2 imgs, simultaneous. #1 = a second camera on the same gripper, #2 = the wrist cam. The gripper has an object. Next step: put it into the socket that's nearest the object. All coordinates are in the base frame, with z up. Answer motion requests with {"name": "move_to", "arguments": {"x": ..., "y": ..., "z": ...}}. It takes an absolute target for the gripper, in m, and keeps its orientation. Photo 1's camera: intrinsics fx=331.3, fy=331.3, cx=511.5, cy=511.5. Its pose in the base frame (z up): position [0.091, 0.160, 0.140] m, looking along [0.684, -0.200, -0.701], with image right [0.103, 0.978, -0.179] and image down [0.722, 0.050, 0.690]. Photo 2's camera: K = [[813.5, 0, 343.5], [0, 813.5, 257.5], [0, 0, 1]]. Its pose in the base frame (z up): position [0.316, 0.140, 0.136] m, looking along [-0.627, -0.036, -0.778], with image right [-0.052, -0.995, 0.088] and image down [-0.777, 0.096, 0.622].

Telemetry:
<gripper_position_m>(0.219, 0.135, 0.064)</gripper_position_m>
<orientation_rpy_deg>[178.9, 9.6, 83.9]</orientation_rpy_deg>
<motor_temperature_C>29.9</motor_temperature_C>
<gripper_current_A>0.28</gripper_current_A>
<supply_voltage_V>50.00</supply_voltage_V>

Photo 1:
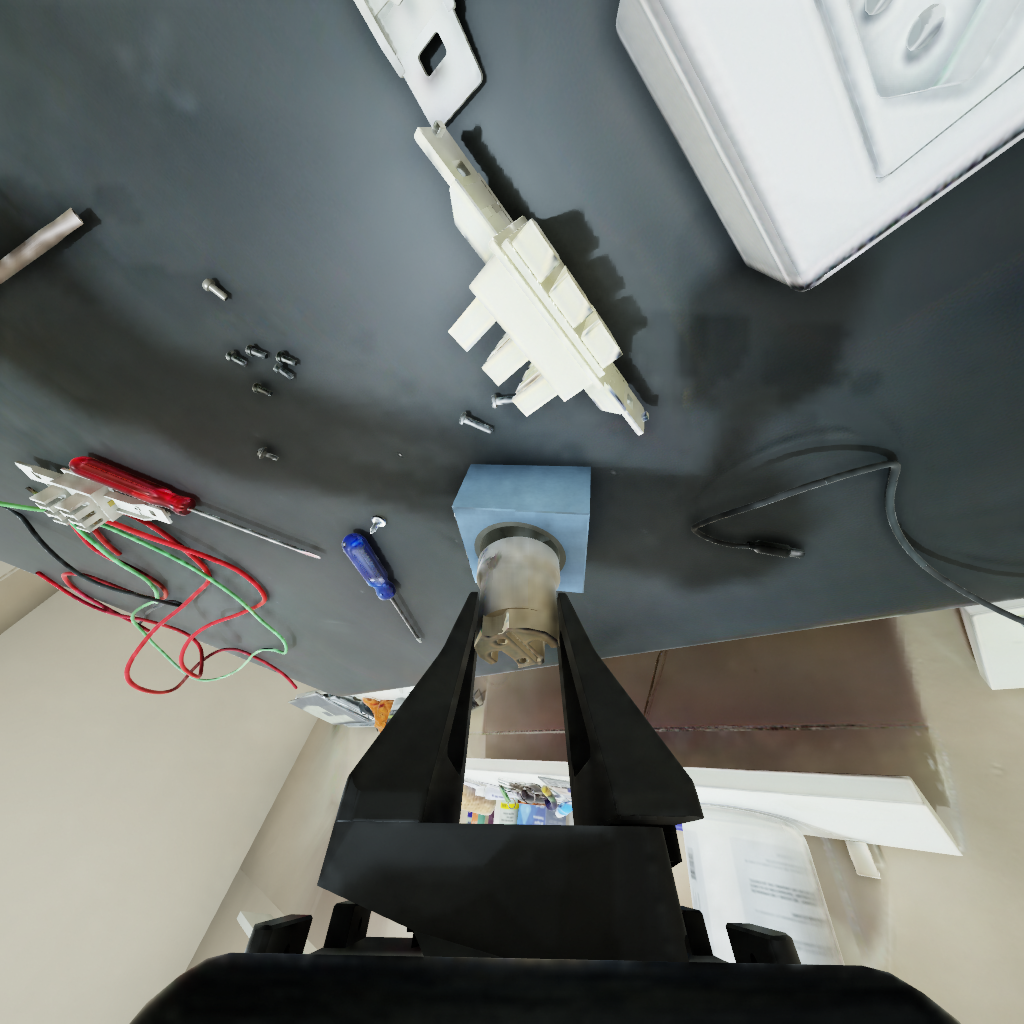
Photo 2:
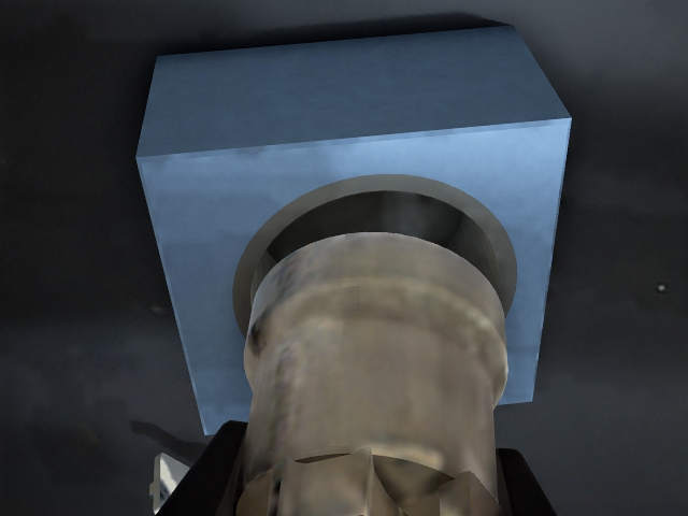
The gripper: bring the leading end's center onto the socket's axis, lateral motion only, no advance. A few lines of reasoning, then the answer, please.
Now at (0.219, 0.135, 0.064)
Move by (0.000, -0.001, 0.000)
x: 0.219 + 0.000 = 0.219
y: 0.135 - 0.001 = 0.134
z: 0.064 + 0.000 = 0.064
Answer: {"name": "move_to", "arguments": {"x": 0.219, "y": 0.134, "z": 0.064}}

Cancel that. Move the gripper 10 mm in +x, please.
{"name": "move_to", "arguments": {"x": 0.229, "y": 0.135, "z": 0.064}}

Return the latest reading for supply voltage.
50.00 V
